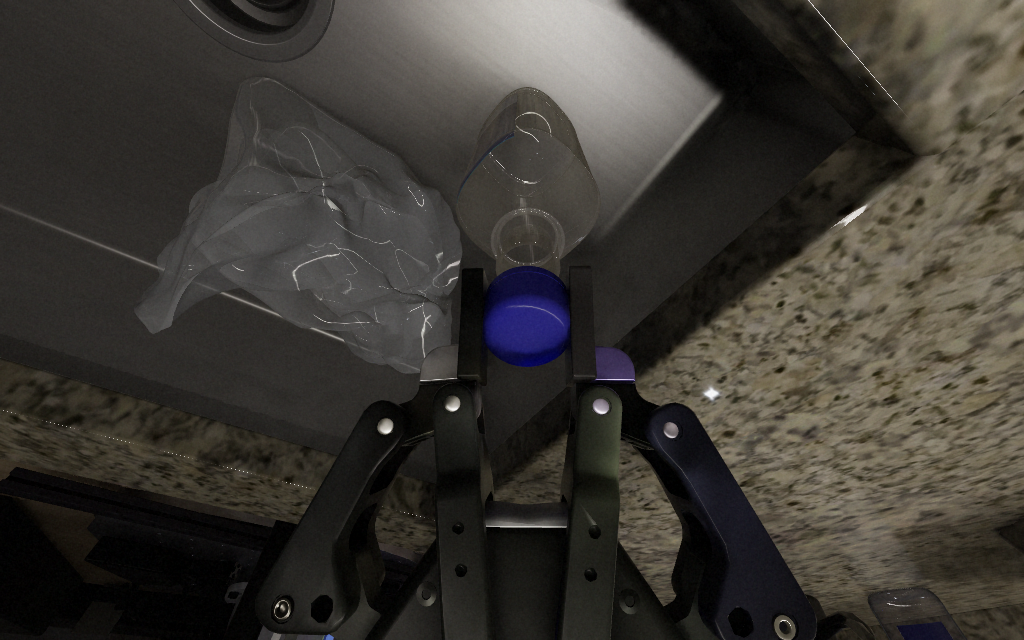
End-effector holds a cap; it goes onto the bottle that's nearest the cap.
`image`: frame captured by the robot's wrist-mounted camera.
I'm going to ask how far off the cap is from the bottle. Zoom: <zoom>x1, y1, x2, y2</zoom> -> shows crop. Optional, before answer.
<zoom>440, 180, 620, 360</zoom>
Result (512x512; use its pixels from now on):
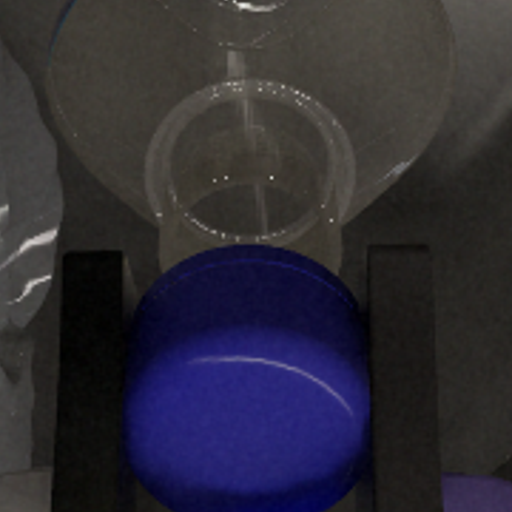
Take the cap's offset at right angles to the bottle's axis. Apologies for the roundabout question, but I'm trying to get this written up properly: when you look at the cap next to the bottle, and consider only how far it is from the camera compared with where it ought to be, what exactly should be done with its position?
Move it closer to the camera
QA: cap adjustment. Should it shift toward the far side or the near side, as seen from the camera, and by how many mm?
Near side, 2.1 mm
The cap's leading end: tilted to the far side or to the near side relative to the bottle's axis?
far side
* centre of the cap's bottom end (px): [247, 348]
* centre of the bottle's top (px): [250, 254]
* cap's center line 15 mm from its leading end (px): [247, 423]
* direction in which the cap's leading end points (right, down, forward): [0.03, -0.60, 0.80]
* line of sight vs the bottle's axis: 32.8°
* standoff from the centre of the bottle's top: 18.3 mm
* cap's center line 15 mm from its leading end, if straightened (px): [248, 429]
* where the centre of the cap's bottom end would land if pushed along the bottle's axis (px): [247, 267]
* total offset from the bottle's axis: 2.2 mm
